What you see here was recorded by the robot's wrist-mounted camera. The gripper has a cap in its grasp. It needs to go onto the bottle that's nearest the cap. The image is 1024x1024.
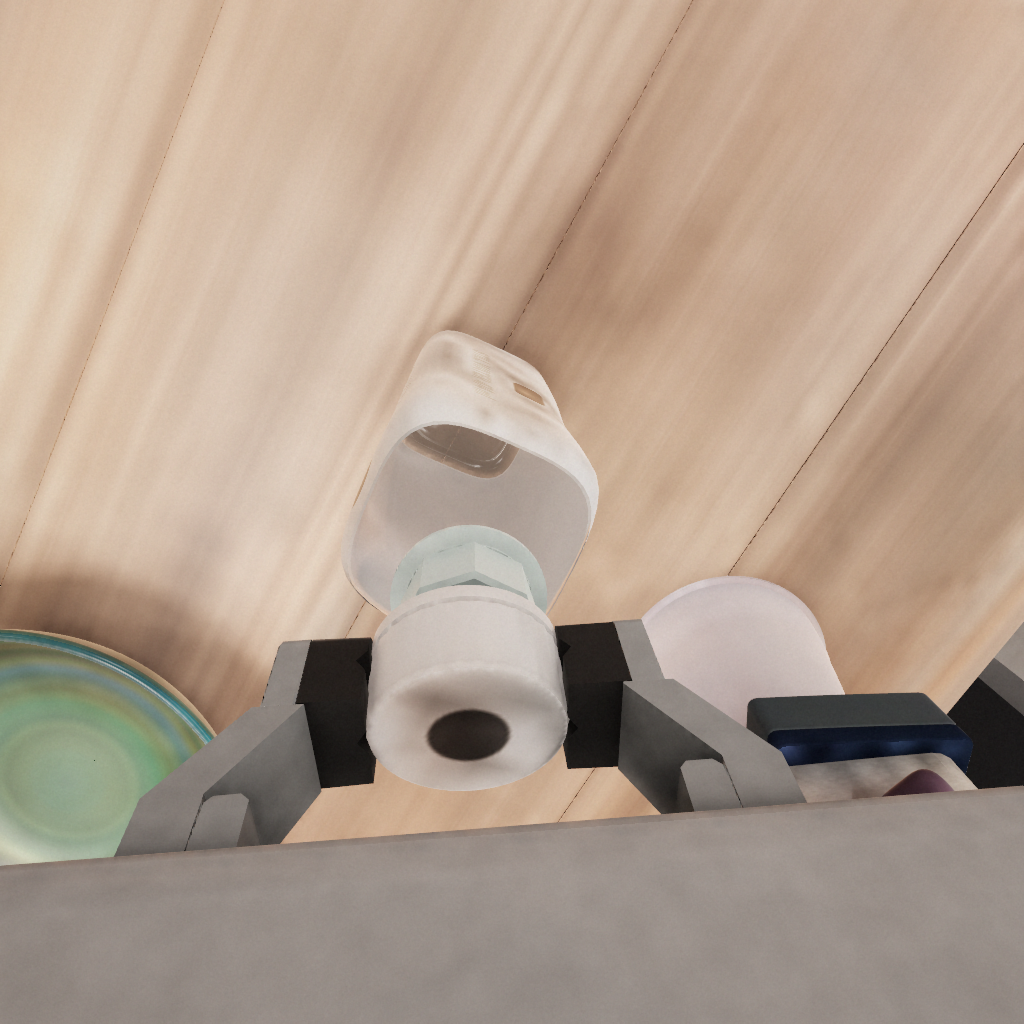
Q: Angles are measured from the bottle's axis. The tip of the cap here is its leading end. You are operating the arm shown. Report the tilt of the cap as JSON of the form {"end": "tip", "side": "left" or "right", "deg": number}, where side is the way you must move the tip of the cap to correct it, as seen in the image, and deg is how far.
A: {"end": "tip", "side": "right", "deg": 2.0}
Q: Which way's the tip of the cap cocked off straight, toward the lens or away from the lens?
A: Toward
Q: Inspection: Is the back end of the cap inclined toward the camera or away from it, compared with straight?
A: The back end is inclined 18.4° away from the camera.
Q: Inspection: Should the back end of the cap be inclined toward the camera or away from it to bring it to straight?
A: The back end should be inclined 18.4° toward the camera.
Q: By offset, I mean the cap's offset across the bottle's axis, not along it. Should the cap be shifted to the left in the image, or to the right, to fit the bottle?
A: It should be shifted to the right.
